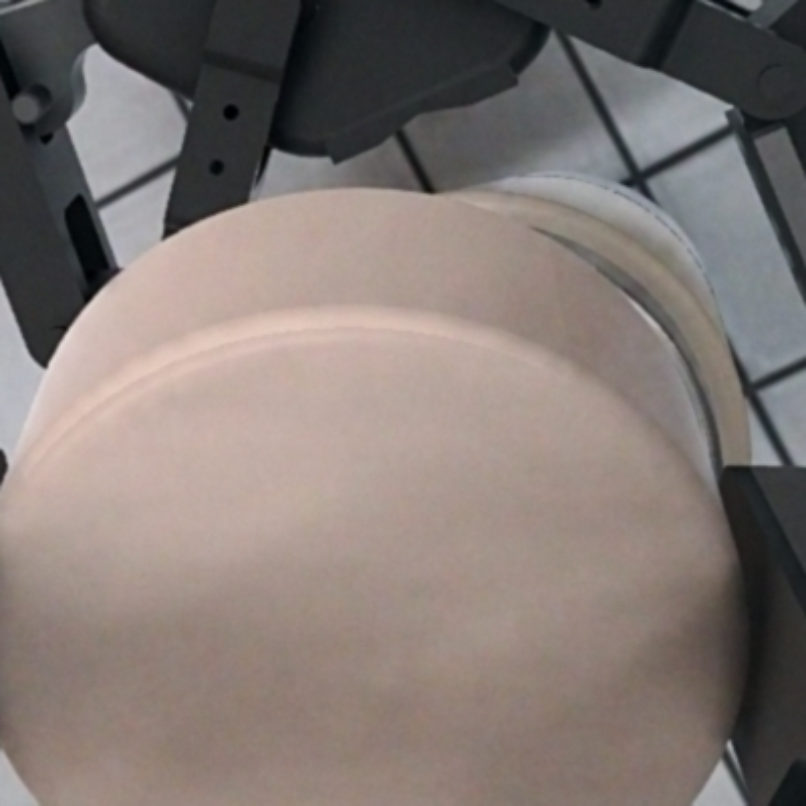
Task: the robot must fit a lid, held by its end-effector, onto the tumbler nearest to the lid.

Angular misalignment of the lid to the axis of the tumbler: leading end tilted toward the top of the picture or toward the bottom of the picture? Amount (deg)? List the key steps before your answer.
Leading end at (360,496)
20 mm back along its center line: (356,628)
If it were straight, that would be at (318,544)
The difference has a component of 86.1 px toward the bottom of the picture
At about 11.87 px/mm, that's 86.1 / 11.87 = 7.3 mm
Its tail end leans asin(7.3 / 20) = 21° that way, so its leading end points toward the top of the picture
Final answer: up, 21°

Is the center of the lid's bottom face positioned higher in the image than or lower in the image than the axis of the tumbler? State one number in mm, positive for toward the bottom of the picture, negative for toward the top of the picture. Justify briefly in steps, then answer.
Leading end at (360,496), tumbler at (458,486)
Gap along the axis ≈ 27.4 mm
Pushed straight on, it lands at (405,446)
Its miss has a component of 38.6 px toward the top of the picture
Scale that way ≈ 9.07 px/mm
Offset = 38.6 / 9.07 = 4.3 mm
Final answer: -4.3

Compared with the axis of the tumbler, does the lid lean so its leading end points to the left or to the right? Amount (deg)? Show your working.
Leading end at (360,496)
20 mm back along its center line: (356,628)
If it were straight, that would be at (318,544)
The difference has a component of 34.2 px to the right
At about 11.82 px/mm, that's 34.2 / 11.82 = 2.9 mm
Its tail end leans asin(2.9 / 20) = 8° that way, so its leading end points to the left
Final answer: left, 8°

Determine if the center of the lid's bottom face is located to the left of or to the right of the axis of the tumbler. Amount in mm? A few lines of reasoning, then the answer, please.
Leading end at (360,496), tumbler at (458,486)
Gap along the axis ≈ 27.4 mm
Pushed straight on, it lands at (405,446)
Its miss has a component of 54.0 px to the left
Scale that way ≈ 9.09 px/mm
Offset = 54.0 / 9.09 = 5.9 mm
Final answer: left, 5.9 mm
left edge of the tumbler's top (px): (206,476)
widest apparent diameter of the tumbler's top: 526 px
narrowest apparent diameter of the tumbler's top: 503 px
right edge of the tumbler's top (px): (727,498)
